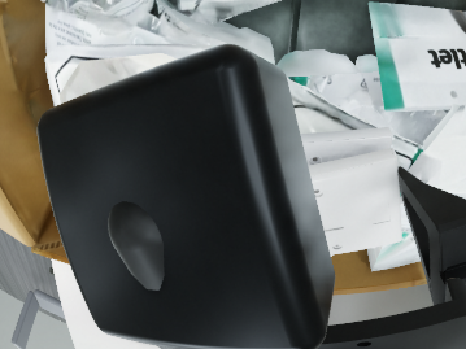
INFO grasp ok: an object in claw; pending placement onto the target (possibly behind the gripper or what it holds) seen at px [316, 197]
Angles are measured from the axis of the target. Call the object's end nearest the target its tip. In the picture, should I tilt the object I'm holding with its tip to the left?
Yes
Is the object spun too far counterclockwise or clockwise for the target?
Counterclockwise
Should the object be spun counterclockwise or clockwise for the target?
Clockwise
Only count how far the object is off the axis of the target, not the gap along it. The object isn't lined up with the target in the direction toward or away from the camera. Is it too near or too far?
Too far
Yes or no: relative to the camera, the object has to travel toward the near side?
Yes
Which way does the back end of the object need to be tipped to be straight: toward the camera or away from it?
The back end needs to be tipped toward the camera.
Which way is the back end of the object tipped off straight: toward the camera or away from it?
The back end is tipped away from the camera.
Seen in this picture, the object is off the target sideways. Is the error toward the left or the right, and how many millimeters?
Toward the right, 5 mm
